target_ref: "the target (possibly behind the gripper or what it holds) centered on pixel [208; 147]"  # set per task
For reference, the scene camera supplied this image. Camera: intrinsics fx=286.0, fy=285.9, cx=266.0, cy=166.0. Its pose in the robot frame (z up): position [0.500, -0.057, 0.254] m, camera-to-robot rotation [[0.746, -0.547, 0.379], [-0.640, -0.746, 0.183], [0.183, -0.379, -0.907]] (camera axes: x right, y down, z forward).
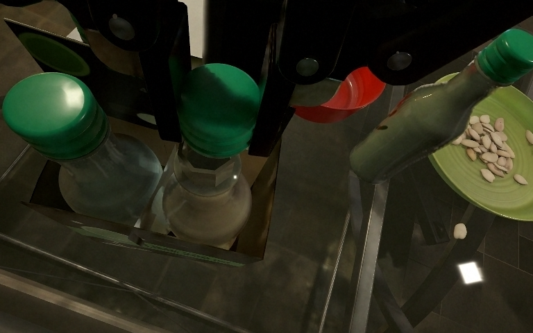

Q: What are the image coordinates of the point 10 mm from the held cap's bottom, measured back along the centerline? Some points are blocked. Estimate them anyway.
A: (219, 108)
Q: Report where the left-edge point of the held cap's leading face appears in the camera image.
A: (179, 122)
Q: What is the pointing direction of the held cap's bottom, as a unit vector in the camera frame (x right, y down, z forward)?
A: [-0.18, 0.37, 0.91]
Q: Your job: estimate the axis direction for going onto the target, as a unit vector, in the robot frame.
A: [0.00, 0.00, -1.00]
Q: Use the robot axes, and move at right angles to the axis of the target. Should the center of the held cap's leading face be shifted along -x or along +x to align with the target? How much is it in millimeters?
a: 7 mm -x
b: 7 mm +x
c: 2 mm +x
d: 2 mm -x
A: a
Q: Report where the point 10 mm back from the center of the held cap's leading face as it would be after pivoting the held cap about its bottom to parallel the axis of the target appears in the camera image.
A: (219, 108)
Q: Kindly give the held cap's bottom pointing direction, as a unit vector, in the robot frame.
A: [0.01, 0.01, -1.00]
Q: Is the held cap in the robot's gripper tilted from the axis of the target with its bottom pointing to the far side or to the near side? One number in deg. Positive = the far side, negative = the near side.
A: 1
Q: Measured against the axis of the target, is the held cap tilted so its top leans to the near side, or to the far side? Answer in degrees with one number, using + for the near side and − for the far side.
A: 1
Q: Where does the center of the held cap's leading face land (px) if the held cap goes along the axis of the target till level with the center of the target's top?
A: (218, 130)
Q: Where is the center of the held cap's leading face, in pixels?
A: (218, 124)
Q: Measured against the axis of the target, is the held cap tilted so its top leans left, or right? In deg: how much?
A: 0°
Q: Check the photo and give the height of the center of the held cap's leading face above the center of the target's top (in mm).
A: 4 mm
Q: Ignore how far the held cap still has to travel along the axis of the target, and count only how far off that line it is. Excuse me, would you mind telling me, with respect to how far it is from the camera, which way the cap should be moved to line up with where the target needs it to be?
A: Nearer the camera
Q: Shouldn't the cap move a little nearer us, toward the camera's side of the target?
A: Yes
